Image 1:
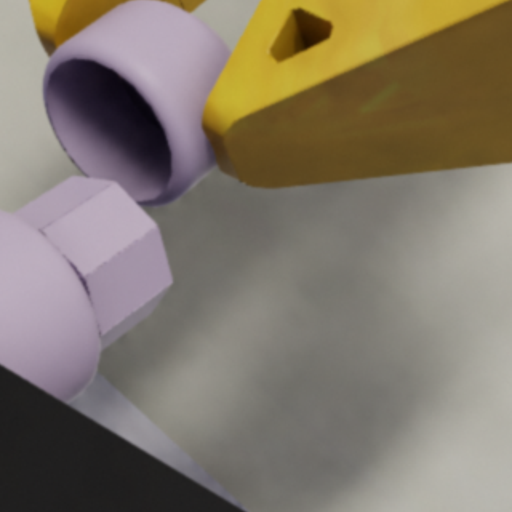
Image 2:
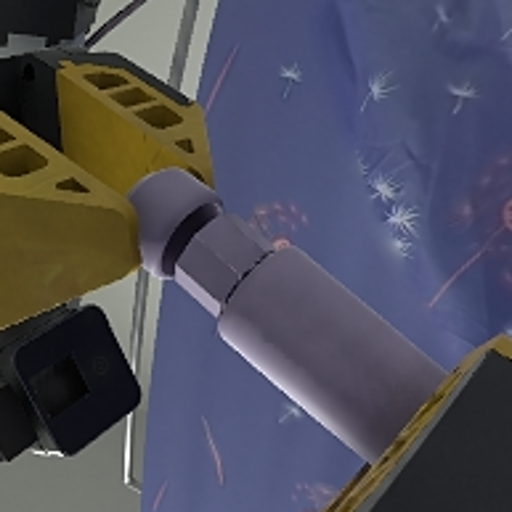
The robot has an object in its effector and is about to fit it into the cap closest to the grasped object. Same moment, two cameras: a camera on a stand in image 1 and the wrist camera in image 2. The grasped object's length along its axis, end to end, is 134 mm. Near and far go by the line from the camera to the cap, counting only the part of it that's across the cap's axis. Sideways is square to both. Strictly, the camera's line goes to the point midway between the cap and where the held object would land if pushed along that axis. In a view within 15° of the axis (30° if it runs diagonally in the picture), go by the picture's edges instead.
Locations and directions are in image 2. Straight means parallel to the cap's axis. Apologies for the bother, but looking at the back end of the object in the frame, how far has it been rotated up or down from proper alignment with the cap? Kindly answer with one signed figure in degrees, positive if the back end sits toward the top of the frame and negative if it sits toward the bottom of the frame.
-4°
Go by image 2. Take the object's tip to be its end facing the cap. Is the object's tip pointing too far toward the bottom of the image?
No
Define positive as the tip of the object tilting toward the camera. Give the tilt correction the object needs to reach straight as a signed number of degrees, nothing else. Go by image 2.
-5
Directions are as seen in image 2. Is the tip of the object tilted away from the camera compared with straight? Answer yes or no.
no
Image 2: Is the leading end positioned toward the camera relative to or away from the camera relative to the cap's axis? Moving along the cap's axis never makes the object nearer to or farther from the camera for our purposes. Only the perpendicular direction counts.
Toward
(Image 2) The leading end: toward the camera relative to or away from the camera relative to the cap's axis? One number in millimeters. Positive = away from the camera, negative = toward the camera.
-10.0
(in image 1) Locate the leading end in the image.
(112, 244)
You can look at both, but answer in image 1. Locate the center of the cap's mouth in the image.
(107, 130)
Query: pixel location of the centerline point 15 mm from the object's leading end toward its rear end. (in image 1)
(13, 311)
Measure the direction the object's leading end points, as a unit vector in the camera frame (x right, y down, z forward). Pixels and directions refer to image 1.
[0.71, -0.36, 0.60]
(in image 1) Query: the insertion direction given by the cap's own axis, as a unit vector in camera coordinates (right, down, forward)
[0.69, -0.46, 0.55]
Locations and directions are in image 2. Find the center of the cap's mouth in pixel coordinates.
(192, 239)
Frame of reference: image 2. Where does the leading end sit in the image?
(205, 246)
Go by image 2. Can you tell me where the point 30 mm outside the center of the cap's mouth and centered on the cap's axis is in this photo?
(304, 324)
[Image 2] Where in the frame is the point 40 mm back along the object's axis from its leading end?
(368, 386)
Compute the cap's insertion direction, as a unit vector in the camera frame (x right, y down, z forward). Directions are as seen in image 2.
[-0.80, -0.58, 0.14]
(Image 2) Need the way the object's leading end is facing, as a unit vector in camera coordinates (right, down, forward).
[-0.77, -0.64, 0.06]
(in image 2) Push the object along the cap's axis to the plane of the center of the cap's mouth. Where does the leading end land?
(175, 224)
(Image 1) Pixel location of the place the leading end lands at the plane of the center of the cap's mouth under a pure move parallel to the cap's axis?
(158, 205)
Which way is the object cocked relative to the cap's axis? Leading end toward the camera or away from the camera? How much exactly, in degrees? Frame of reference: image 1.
Away, 4°
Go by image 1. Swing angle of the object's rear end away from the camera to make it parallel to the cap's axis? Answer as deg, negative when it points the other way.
4
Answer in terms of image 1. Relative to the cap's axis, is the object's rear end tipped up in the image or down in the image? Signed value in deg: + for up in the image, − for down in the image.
5
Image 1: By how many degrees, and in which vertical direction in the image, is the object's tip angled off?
5° down
